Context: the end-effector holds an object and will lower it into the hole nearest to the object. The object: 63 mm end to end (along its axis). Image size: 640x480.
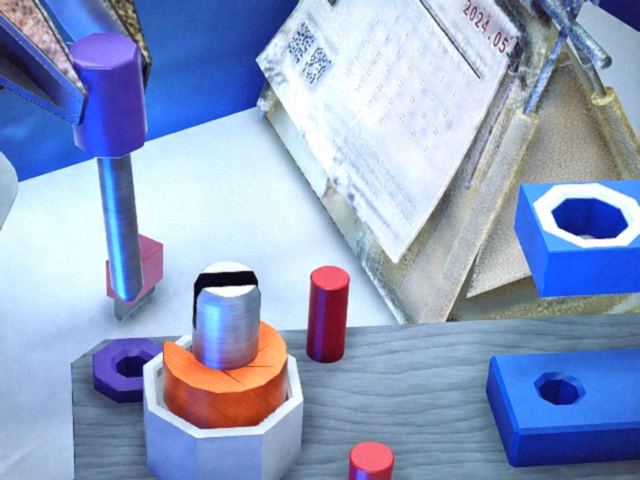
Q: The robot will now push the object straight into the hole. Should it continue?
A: No. Tilt the object's back end 4 deg right, pivoting on its lower end. Move the object 0.5 mm right and 2.4 mm farther from the camera. Then guide it straight in.
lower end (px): (129, 296)
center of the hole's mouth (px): (132, 363)
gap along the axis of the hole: 21.1 mm
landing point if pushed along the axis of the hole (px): (130, 369)
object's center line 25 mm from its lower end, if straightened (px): (126, 203)
